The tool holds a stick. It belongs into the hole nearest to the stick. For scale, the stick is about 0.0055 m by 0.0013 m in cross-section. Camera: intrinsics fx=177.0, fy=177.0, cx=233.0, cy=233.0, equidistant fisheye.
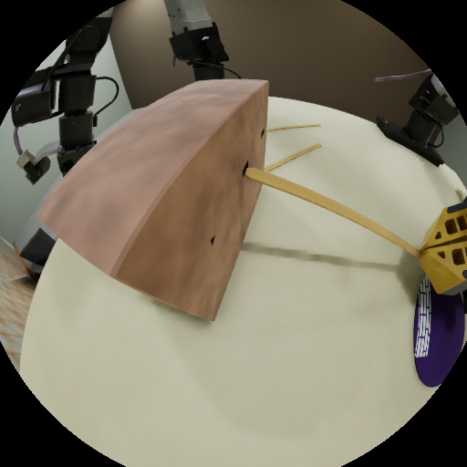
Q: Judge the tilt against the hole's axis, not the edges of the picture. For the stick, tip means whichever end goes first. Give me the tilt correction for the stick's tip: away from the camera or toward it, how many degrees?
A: Away from the camera, 15°

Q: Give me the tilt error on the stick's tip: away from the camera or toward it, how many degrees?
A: Toward the camera, 15°

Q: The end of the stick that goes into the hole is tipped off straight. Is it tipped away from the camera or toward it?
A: toward

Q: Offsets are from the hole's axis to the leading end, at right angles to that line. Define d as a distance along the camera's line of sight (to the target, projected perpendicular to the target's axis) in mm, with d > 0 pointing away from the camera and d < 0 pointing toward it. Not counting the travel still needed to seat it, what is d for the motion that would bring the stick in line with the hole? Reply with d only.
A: 8.9

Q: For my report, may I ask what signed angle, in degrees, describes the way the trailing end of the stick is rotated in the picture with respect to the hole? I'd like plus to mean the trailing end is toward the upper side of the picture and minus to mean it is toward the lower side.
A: -8°

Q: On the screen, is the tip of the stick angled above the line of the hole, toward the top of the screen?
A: Yes

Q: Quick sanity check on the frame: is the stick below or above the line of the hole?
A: Below
